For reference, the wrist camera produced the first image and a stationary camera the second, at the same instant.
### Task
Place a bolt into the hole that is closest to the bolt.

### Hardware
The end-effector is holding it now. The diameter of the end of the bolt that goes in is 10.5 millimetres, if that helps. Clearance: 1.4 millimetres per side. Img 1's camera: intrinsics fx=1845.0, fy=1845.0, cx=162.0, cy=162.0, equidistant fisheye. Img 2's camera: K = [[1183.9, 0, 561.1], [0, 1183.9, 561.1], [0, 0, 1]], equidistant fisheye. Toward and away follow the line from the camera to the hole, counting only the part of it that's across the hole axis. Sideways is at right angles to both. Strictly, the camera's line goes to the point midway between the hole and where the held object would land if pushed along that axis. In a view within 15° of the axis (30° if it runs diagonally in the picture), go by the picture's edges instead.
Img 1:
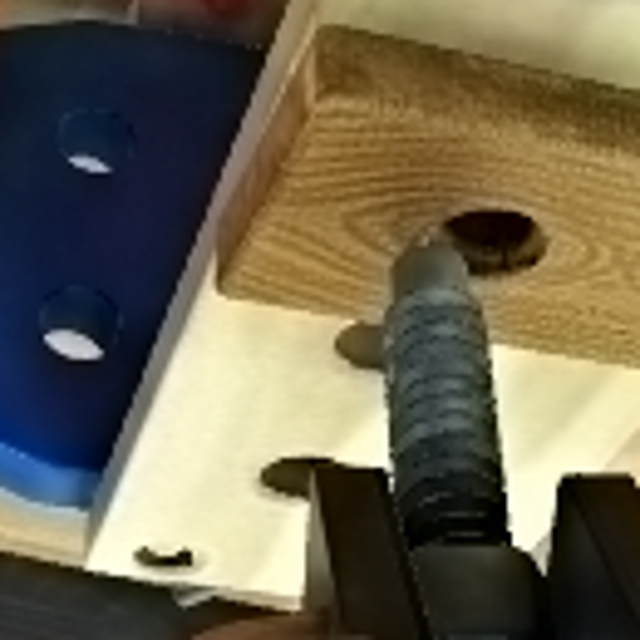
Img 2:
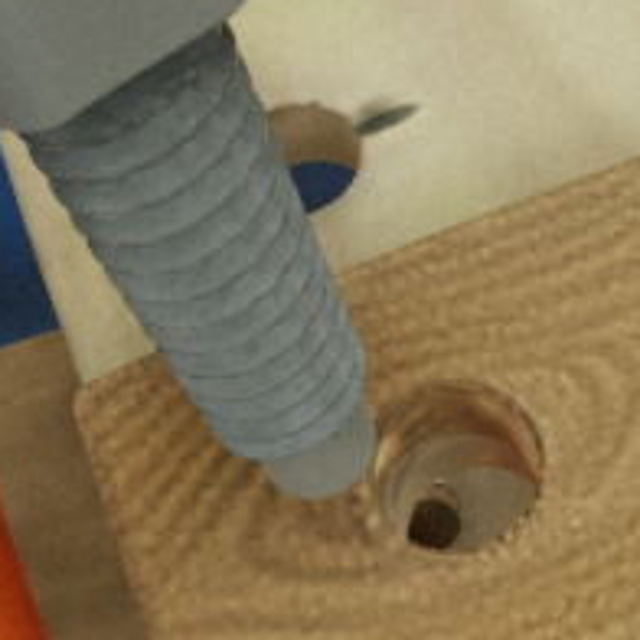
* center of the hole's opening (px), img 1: (486,245)
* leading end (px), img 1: (428,267)
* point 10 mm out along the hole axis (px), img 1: (491,321)
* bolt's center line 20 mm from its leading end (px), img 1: (441,411)
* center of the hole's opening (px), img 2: (451,465)
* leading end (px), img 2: (321,450)
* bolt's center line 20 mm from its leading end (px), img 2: (229,281)
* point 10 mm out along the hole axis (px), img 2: (439,414)
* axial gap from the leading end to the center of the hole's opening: 6.3 mm
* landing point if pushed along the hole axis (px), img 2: (336,479)
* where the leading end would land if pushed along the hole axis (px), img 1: (425,219)

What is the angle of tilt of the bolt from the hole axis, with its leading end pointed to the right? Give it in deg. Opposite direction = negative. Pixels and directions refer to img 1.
-2

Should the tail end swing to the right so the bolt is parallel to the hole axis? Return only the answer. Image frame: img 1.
no

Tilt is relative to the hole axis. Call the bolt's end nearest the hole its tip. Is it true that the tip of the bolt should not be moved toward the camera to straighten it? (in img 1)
No

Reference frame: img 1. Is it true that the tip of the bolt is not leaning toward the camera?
Yes

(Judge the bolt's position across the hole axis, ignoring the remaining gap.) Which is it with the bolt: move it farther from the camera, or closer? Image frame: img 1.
Move it farther from the camera, 5.8 mm.

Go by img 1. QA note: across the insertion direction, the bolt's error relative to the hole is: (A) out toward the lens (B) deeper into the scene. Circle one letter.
A

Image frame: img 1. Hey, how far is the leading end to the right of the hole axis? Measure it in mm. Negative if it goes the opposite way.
-6.6

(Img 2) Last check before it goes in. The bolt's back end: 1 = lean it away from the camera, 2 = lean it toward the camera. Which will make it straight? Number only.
2

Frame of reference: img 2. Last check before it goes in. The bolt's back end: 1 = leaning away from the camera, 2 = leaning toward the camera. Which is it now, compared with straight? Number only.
1
